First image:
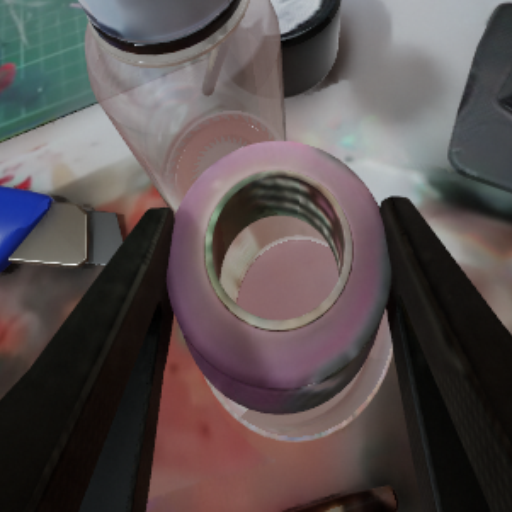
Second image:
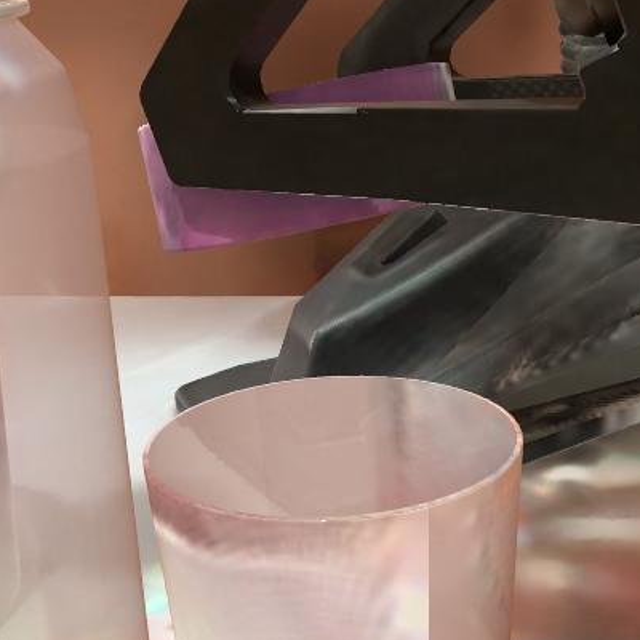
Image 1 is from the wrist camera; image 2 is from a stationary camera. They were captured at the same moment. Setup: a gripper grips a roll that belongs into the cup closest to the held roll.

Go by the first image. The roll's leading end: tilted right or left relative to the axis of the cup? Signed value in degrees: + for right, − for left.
-3

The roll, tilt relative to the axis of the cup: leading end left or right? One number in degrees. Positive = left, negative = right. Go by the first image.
+3

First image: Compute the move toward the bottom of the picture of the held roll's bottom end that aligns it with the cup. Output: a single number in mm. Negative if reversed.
-0.5

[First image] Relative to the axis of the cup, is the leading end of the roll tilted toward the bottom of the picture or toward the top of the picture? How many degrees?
down, 12 deg

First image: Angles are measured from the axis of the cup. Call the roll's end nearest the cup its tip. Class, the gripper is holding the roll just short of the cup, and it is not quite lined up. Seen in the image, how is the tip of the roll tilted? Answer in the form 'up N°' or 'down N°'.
down 12°

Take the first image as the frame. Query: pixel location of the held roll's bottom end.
(279, 276)

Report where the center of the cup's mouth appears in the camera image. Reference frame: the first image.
(291, 293)

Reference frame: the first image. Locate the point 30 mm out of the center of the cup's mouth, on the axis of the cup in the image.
(284, 275)

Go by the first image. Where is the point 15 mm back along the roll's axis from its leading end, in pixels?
(278, 244)

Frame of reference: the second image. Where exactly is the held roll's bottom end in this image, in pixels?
(317, 220)

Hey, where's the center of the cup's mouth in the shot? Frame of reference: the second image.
(331, 438)

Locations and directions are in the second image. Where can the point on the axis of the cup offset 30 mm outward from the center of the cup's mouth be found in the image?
(319, 237)

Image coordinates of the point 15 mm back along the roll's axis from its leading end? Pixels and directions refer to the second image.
(295, 111)

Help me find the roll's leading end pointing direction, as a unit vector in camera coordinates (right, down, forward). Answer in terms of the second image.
[0.20, 0.97, 0.15]

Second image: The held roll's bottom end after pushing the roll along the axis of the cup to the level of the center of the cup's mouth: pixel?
(330, 441)

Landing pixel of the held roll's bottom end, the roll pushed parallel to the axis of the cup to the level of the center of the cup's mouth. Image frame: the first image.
(288, 296)
